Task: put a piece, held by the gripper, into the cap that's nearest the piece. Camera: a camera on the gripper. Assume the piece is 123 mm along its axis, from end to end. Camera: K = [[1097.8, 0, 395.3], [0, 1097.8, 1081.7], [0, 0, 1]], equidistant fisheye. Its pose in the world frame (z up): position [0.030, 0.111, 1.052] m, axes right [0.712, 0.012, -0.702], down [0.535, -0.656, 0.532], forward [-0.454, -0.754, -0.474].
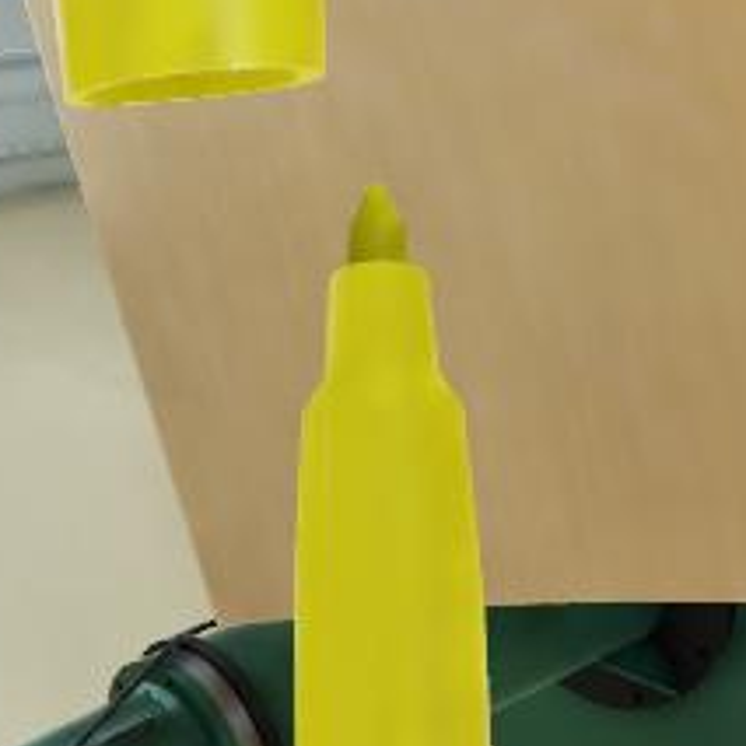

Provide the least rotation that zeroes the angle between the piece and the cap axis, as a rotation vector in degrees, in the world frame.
[19, 1, -18]

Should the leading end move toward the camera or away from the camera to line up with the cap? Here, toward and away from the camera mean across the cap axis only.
Toward

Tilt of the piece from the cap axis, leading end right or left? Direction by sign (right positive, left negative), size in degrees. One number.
+2.1

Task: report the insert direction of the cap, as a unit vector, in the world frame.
[-0.08, 1.00, -0.02]

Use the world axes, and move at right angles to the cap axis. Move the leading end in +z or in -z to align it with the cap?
+z

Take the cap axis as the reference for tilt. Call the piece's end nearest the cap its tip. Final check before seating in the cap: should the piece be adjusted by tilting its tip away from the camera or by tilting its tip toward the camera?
It should be adjusted by tilting its tip 26.0° toward the camera.

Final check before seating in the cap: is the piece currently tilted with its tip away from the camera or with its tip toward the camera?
It is tilted with its tip 26.0° away from the camera.

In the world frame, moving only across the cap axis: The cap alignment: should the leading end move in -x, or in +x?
-x
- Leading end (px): (375, 186)
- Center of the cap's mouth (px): (195, 85)
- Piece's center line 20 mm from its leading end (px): (386, 520)
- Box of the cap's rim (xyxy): [81, 67, 309, 103]
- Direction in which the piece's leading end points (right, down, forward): [-0.03, -0.94, -0.33]
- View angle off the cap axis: 82.4 degrees
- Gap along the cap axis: 7 mm
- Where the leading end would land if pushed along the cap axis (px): (370, 78)
